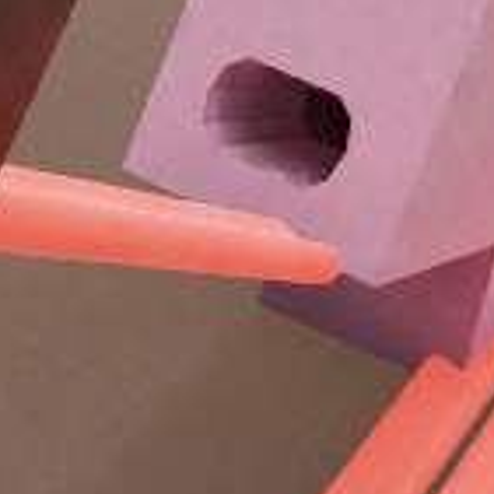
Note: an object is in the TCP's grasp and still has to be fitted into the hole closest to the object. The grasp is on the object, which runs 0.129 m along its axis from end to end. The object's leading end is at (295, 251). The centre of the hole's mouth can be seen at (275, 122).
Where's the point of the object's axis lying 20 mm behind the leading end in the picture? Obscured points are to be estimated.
(210, 238)
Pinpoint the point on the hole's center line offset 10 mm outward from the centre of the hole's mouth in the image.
(229, 125)
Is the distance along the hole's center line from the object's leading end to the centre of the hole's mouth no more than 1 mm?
No
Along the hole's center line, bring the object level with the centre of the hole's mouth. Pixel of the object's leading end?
(316, 245)
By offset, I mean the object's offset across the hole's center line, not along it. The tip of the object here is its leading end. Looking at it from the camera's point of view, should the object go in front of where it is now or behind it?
behind
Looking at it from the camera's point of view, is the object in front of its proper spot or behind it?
front
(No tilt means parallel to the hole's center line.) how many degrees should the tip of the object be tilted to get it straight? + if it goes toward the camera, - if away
+3°
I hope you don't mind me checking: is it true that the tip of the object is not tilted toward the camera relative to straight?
Yes
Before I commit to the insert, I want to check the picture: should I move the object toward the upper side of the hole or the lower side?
Move it toward the upper side in the picture.
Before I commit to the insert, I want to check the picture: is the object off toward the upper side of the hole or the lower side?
It's off toward the lower side in the picture.
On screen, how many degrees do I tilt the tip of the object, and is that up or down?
6°, up
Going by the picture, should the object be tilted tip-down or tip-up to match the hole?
tip-up
